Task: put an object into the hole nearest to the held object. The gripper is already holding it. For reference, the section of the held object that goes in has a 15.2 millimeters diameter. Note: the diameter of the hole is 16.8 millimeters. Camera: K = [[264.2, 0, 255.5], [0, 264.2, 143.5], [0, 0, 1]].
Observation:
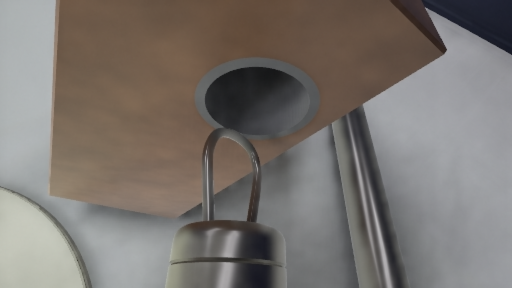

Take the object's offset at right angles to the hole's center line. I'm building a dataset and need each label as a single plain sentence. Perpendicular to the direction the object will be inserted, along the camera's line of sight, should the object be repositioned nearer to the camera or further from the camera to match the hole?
It should be repositioned nearer to the camera.
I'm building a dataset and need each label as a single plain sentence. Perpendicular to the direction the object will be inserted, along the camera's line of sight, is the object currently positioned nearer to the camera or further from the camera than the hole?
It is positioned further from the camera.
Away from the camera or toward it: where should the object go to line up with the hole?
Toward it
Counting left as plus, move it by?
-3.1 mm
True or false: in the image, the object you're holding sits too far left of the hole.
True
